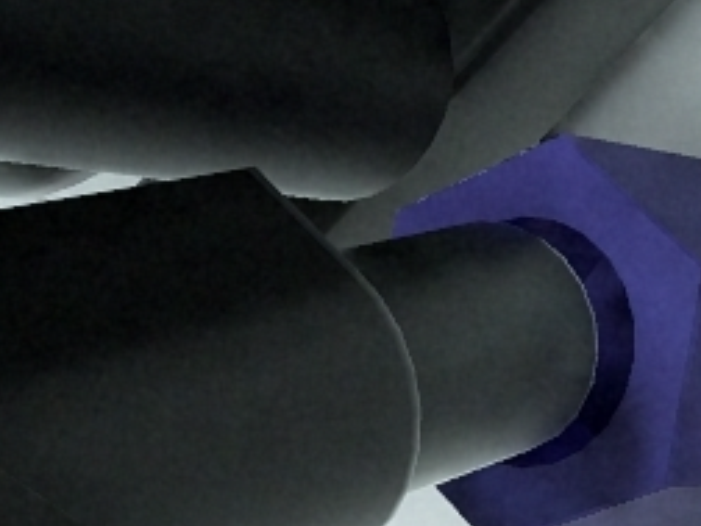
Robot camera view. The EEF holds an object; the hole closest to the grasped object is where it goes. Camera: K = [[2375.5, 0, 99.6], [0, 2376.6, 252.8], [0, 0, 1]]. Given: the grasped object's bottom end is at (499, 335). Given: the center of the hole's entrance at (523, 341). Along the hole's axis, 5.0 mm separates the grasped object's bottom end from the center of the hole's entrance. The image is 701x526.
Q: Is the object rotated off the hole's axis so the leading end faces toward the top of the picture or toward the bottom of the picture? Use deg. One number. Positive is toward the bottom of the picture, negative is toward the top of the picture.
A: -11

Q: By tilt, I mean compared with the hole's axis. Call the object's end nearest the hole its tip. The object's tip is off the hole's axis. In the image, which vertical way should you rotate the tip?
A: Down

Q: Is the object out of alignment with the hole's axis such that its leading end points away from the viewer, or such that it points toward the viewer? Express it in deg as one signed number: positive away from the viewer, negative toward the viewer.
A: +1
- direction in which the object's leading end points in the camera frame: [0.66, -0.13, 0.74]
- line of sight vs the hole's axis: 32 deg
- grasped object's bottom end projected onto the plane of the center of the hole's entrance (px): (528, 337)
